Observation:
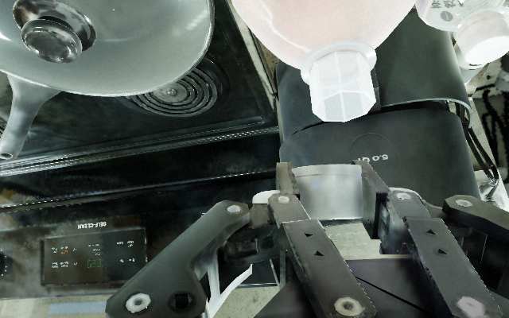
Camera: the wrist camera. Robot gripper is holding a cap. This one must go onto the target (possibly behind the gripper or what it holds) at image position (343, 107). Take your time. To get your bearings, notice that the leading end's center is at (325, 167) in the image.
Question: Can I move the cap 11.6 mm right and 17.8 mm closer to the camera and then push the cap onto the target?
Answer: Not yet. Swing the cap's tail end 4° right and 14° closer to the camera, pivoting on its leading end. Then make that move, and push it straight on.
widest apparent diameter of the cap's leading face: 70 px
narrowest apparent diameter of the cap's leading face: 9 px
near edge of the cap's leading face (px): (322, 163)
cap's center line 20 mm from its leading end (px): (328, 211)
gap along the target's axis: 19.7 mm
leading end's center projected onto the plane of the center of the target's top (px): (320, 130)
